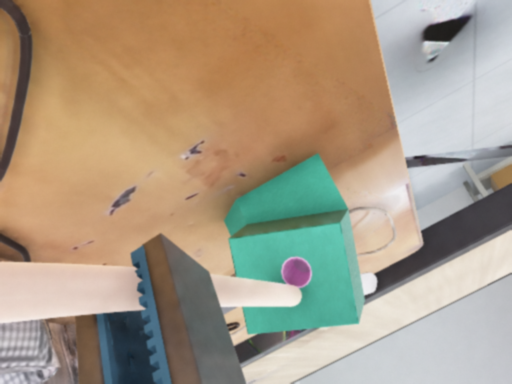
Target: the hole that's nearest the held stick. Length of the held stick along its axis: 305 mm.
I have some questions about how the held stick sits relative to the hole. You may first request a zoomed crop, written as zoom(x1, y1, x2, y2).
zoom(250, 220, 350, 320)
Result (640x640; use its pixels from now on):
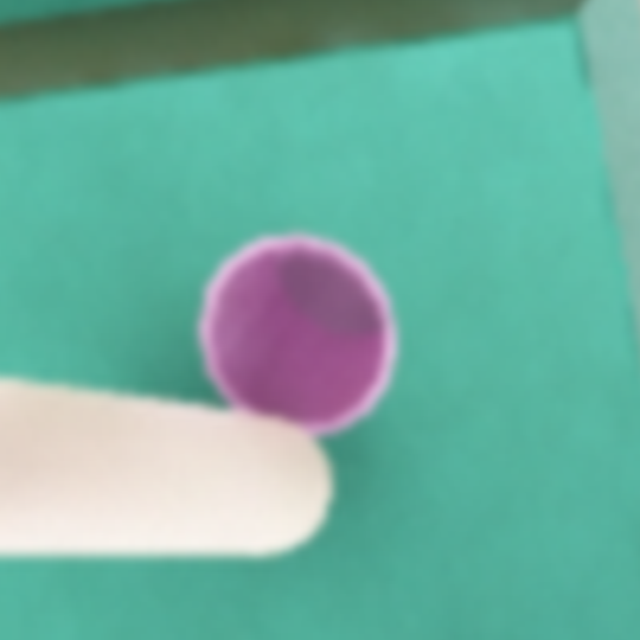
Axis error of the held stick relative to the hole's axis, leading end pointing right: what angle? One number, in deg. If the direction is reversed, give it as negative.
3
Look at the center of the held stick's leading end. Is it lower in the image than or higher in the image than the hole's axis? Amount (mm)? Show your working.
Leading end at (265, 484), hole at (297, 335)
Gap along the axis ≈ 11.0 mm
Pushed straight in, it lands at (292, 442)
Its miss has a component of 106.7 px down in the image
Scale that way ≈ 11.69 px/mm
Offset = 106.7 / 11.69 = 9.1 mm
=> Lower, 9.1 mm
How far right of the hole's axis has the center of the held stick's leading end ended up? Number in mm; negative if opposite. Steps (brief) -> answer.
Leading end at (265, 484), hole at (297, 335)
Gap along the axis ≈ 11.0 mm
Pushed straight in, it lands at (292, 442)
Its miss has a component of 4.1 px left
Scale that way ≈ 11.96 px/mm
Offset = 4.1 / 11.96 = 0.3 mm
=> -0.3
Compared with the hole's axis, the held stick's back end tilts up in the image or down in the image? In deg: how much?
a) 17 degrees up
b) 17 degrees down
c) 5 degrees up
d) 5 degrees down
a
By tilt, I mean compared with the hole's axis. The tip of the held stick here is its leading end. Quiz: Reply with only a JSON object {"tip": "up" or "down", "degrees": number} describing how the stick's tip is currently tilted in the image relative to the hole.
{"tip": "down", "degrees": 17}
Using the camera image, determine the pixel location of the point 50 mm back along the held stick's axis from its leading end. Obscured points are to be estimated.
(88, 492)
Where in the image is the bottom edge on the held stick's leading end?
(260, 553)
